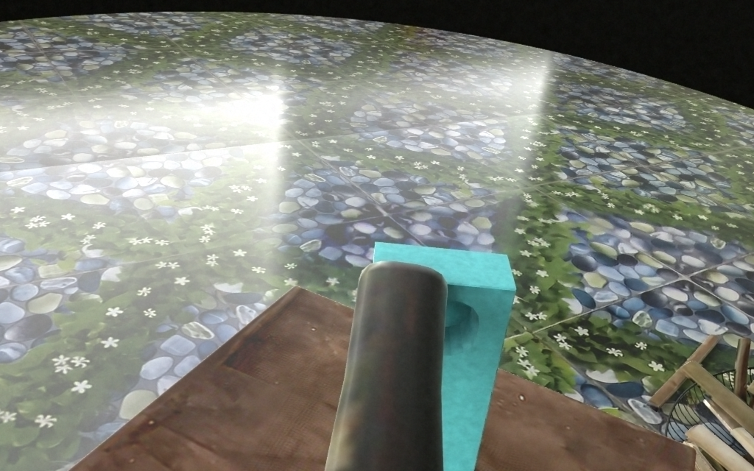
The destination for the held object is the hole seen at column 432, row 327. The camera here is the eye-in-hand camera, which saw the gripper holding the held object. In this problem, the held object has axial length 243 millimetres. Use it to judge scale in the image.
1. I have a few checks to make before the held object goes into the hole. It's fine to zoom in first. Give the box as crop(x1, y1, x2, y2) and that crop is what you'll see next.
crop(250, 81, 640, 471)
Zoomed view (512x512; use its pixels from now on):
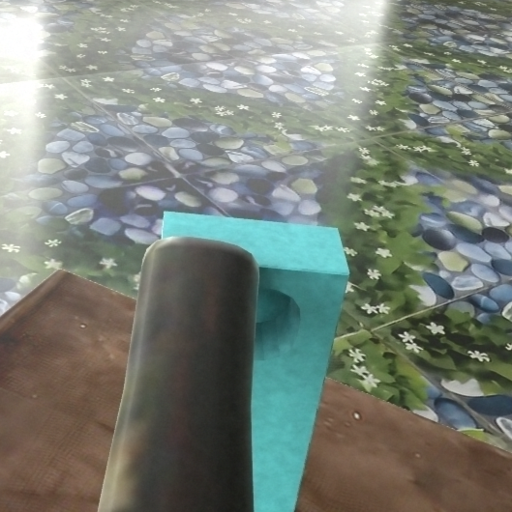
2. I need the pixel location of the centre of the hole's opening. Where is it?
(239, 323)
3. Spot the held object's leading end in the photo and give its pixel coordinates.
(199, 273)
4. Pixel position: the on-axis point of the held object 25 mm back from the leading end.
(194, 329)
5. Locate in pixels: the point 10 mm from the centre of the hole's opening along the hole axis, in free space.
(241, 347)
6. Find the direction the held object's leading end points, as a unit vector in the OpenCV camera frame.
[0.08, -0.43, 0.90]
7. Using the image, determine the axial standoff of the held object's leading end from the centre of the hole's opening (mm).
3
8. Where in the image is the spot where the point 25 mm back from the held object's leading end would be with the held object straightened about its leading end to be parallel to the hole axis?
(199, 335)
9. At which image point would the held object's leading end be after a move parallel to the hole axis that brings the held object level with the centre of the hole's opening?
(199, 267)
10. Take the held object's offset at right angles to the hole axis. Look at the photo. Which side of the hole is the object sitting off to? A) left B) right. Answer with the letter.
A
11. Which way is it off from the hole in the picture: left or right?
Left
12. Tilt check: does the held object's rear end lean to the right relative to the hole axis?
No
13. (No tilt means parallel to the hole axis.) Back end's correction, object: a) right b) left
a
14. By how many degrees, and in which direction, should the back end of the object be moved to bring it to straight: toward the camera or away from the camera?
3°, away from the camera
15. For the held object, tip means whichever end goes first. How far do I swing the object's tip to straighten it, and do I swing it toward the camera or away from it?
3°, toward the camera
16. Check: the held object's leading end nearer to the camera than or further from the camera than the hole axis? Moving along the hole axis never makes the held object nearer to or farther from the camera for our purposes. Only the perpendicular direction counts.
Nearer
